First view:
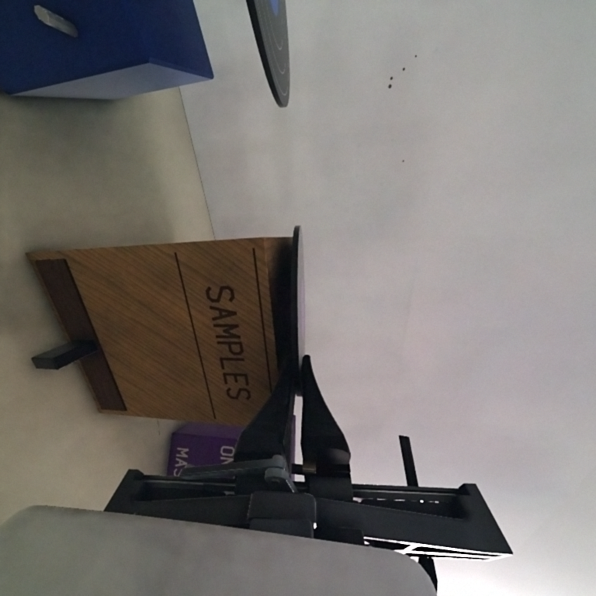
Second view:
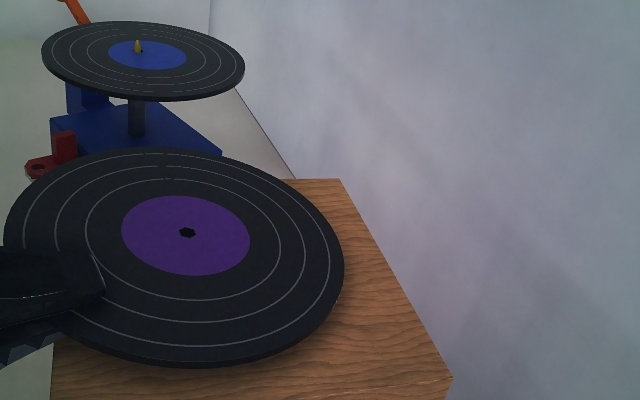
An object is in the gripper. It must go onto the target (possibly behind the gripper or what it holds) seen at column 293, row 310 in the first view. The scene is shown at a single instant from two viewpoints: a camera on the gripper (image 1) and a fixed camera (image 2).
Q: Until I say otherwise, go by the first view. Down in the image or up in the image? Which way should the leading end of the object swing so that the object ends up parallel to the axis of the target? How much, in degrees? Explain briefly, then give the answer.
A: Leading end at (298, 308)
10 mm back along its center line: (309, 308)
If it were straight, that would be at (309, 308)
The difference has a component of 0.0 px up in the image
At about 1.05 px/mm, that's 0.0 / 1.05 = 0.0 mm
Its tail end leans asin(0.0 / 10) = 0° that way
Answer: 0°
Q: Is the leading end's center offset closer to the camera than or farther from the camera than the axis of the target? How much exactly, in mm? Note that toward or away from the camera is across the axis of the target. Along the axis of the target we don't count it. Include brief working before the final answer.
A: The first view: leading end at (298, 308), target at (293, 310)
The second view: leading end at (186, 239), target at (236, 267)
Let g be the gap along the axis, d the offset away from the first view's camera, and s the offset downward in the first view
s ≈ -1.8 mm
In the first view it looks 5.1 mm out along the axis: 0.98 g + 0.18 d = 5.1
In the second view it looks -24.6 mm across the axis (right is positive): 0.99 d - 0.1 s = -24.6
Solving: g = 9.8 mm, d = -25.0 mm
Answer: Closer, 25.0 mm
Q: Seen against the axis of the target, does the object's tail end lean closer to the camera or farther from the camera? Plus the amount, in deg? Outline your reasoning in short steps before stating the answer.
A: If it were straight, the object would be seen about 81° from end-on
It's seen about 86° from end-on
Its tail end leans 86 - 81 = 5° farther from the camera, so its leading end points closer to the camera
Answer: Farther, 5°
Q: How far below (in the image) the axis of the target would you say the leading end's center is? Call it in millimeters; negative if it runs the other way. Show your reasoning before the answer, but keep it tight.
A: Leading end at (298, 308), target at (293, 310)
Gap along the axis ≈ 9.7 mm
Pushed straight on, it lands at (288, 308)
Its miss has a component of 1.8 px up in the image
Scale that way ≈ 0.97 px/mm
Offset = 1.8 / 0.97 = 1.9 mm
Answer: -1.9
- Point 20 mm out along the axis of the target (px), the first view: (311, 310)
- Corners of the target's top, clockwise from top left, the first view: (263, 236), (298, 236), (304, 338), (284, 431)
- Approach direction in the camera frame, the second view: [-0.17, 0.83, 0.54]
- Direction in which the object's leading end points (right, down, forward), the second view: [-0.26, 0.81, 0.53]
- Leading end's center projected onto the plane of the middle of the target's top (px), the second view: (185, 255)
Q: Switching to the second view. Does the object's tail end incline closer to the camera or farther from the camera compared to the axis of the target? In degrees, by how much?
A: Closer, 1°
